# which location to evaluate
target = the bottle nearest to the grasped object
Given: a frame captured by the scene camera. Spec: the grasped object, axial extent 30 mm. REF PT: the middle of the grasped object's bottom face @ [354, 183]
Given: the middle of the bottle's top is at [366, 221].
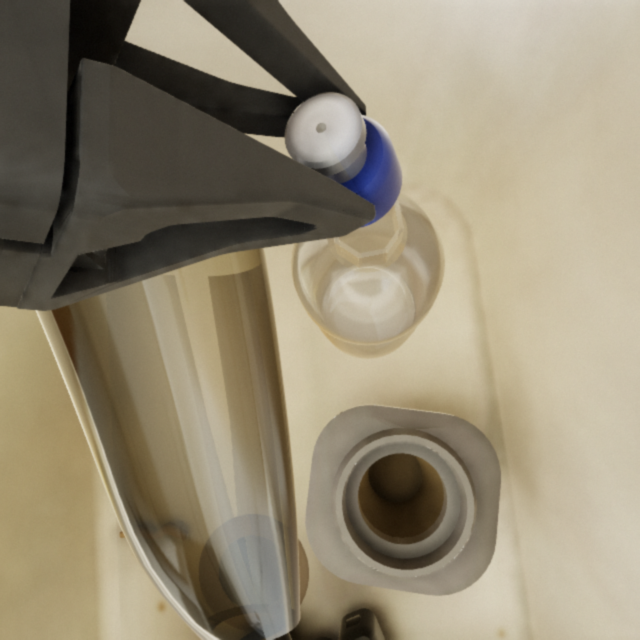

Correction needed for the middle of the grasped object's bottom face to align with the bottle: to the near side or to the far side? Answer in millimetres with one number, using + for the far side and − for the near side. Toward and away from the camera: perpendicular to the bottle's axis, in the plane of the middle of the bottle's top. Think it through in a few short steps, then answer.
Leading end at [354, 183], bottle at [366, 221]
Gap along the axis ≈ 3.5 mm
Pushed straight on, it lands at [355, 187]
Its miss has a component of 34.9 px to the far side
Scale that way ≈ 3.43 px/mm
Offset = 34.9 / 3.43 = 10.2 mm
=> -10.2

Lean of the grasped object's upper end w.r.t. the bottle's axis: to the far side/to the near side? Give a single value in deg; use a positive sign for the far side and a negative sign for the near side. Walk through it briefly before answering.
Leading end at [354, 183]
30 mm back along its center line: [321, 127]
If it were straight, that would be at [351, 132]
The difference has a component of 8.3 px to the far side
At about 4.28 px/mm, that's 8.3 / 4.28 = 1.9 mm
Its upper end leans asin(1.9 / 30) = 4° that way, so its leading end points to the near side
=> +4
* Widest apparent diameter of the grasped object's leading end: 97 px
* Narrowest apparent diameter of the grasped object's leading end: 85 px
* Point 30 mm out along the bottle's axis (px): [366, 181]
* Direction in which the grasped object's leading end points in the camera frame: [0.31, 0.17, 0.93]
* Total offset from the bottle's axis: 10.6 mm
